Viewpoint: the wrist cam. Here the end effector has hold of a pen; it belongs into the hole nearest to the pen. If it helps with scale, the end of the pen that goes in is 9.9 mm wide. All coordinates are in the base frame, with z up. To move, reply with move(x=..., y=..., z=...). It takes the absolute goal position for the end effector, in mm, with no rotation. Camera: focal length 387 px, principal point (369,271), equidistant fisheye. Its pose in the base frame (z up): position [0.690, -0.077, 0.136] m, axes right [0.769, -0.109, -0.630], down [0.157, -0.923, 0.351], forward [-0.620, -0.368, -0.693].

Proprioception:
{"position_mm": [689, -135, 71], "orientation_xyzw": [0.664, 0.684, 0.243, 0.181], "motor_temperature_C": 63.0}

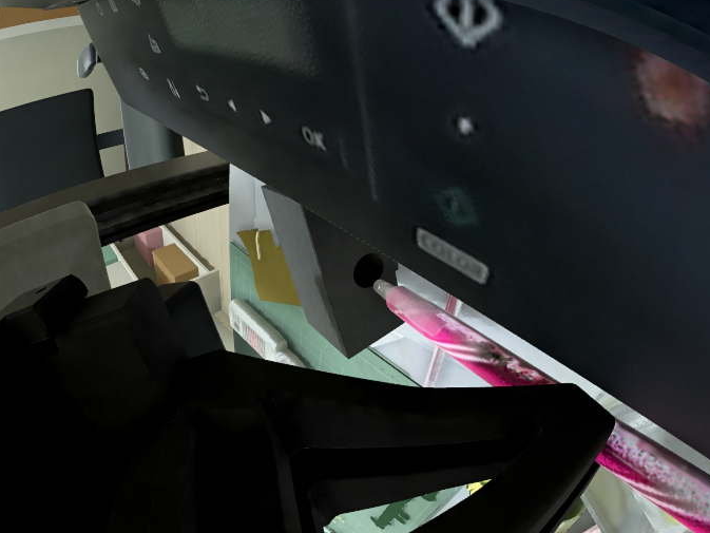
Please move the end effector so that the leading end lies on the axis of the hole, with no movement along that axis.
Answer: move(x=690, y=-135, z=67)
